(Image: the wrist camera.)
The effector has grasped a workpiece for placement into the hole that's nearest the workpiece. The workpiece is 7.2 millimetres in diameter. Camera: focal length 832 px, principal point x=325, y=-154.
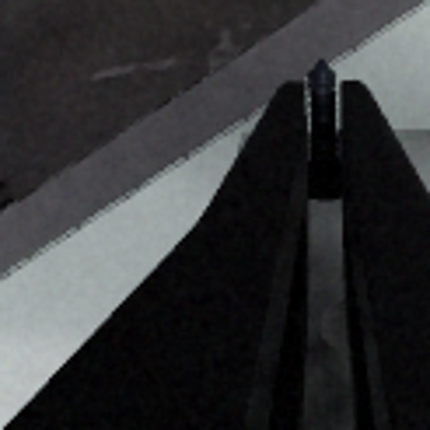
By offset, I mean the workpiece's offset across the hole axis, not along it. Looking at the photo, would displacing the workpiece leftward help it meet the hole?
No
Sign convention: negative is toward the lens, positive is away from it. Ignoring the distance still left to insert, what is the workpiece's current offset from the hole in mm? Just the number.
4
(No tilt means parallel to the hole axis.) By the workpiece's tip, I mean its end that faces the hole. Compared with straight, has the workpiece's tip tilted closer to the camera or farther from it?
Farther from the camera.
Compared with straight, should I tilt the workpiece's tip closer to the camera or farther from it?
Closer to the camera.
